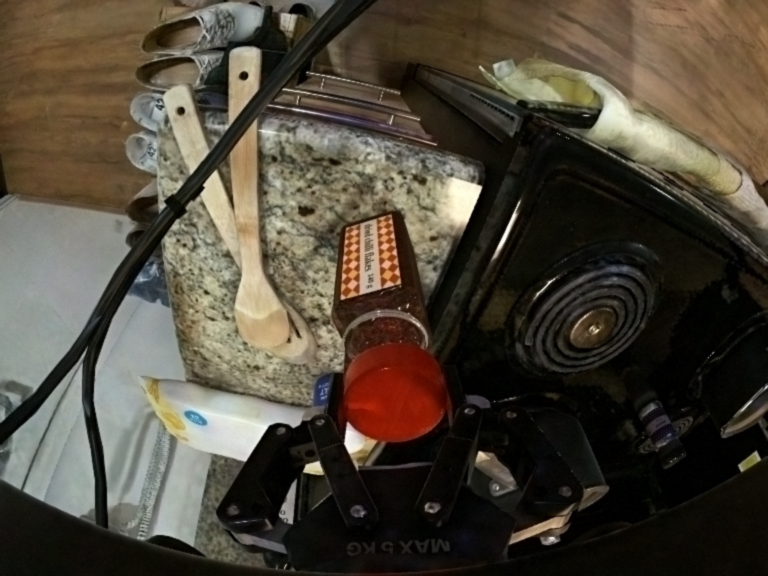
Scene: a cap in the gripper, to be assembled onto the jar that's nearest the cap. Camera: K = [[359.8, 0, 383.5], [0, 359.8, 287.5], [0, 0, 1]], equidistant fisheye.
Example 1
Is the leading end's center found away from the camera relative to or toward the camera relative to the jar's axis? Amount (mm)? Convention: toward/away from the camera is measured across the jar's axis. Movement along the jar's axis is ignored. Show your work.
Leading end at (393, 383), jar at (386, 370)
Gap along the axis ≈ 8.2 mm
Pushed straight on, it lands at (392, 372)
Its miss has a component of 2.2 px away from the camera
Scale that way ≈ 1.05 px/mm
Offset = 2.2 / 1.05 = 2.1 mm
So: 2.1 mm away

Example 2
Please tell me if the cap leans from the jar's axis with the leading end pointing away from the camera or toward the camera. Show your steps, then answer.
If it were straight, the cap would be seen about 54° from end-on
It's seen about 37° from end-on
Its tail end leans 54 - 37 = 17° toward the camera, so its leading end points away from the camera
So: away

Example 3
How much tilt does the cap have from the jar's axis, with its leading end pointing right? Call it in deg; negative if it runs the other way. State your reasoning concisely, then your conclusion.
Leading end at (393, 383)
20 mm back along its center line: (395, 406)
If it were straight, that would be at (396, 412)
The difference has a component of 0.4 px left
At about 1.87 px/mm, that's 0.4 / 1.87 = 0.2 mm
Its tail end leans asin(0.2 / 20) = 1° that way, so its leading end points right
So: 1

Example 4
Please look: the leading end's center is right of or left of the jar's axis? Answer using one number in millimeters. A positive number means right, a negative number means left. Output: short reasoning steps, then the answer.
Leading end at (393, 383), jar at (386, 370)
Gap along the axis ≈ 8.2 mm
Pushed straight on, it lands at (392, 372)
Its miss has a component of 5.7 px right
Scale that way ≈ 1.7 px/mm
Offset = 5.7 / 1.7 = 3.4 mm
So: 3.4
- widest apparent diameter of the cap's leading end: 97 px
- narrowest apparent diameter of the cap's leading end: 76 px
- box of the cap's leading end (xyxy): [344, 342, 441, 419]
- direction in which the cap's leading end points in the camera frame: [-0.02, -0.37, 0.93]
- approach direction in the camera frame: [-0.05, -0.62, 0.79]
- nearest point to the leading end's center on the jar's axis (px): (387, 381)
